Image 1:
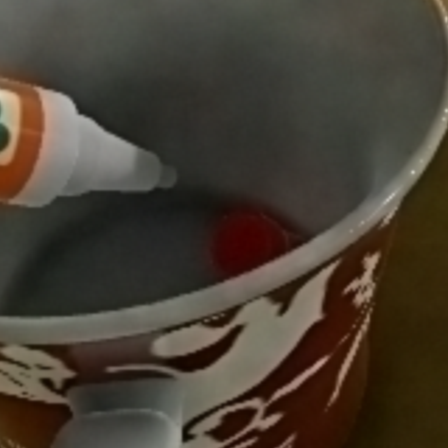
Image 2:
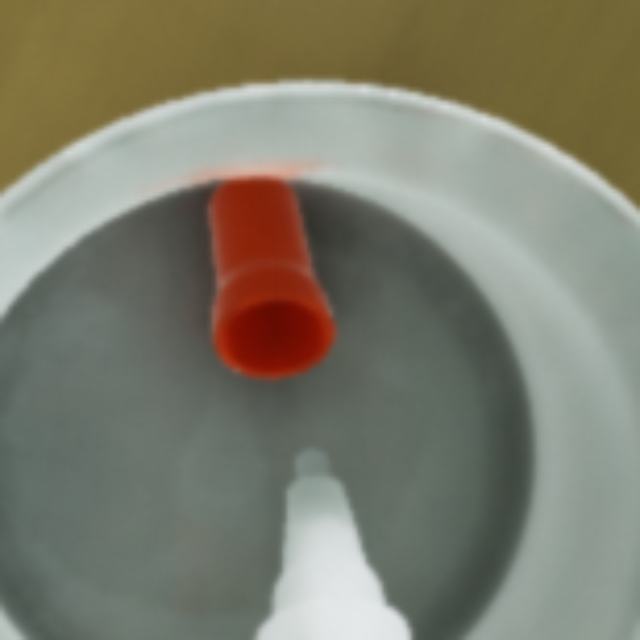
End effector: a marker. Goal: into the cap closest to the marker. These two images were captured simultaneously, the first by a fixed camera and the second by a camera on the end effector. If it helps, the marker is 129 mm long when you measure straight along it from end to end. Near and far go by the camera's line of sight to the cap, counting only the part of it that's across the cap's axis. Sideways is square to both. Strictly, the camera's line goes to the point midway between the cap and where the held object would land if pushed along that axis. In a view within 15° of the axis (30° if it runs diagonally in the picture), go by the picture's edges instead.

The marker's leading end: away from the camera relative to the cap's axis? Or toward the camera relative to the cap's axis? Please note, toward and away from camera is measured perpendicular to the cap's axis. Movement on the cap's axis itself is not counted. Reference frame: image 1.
toward

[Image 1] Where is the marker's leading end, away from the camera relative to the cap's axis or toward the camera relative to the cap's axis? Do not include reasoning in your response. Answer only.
toward

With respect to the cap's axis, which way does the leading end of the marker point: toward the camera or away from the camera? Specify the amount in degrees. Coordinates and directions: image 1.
toward, 4°

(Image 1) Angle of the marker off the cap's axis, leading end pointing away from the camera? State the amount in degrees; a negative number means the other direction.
-4

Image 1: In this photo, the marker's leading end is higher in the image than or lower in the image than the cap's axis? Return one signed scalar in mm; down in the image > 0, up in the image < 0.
-7

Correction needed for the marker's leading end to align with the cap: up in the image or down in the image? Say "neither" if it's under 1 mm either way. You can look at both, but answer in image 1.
down
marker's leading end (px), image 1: (172, 178)
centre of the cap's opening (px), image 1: (240, 245)
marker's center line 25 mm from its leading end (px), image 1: (44, 149)
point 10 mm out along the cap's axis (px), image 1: (209, 236)
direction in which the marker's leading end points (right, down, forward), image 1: [0.62, -0.01, 0.78]
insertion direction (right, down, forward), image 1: [0.55, 0.06, 0.84]
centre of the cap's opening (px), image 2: (274, 336)
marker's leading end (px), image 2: (311, 454)
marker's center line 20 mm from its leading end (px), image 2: (328, 600)
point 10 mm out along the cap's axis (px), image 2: (283, 390)
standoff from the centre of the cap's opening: 30 mm
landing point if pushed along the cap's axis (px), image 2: (283, 285)
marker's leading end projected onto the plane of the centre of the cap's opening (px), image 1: (272, 217)

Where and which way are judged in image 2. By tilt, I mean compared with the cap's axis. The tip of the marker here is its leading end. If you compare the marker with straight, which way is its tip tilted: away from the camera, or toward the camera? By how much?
Toward the camera, 6 degrees

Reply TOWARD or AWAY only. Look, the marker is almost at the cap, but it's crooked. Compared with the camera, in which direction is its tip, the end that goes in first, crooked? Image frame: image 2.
TOWARD

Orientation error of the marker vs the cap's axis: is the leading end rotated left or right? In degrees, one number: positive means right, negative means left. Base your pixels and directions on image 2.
2
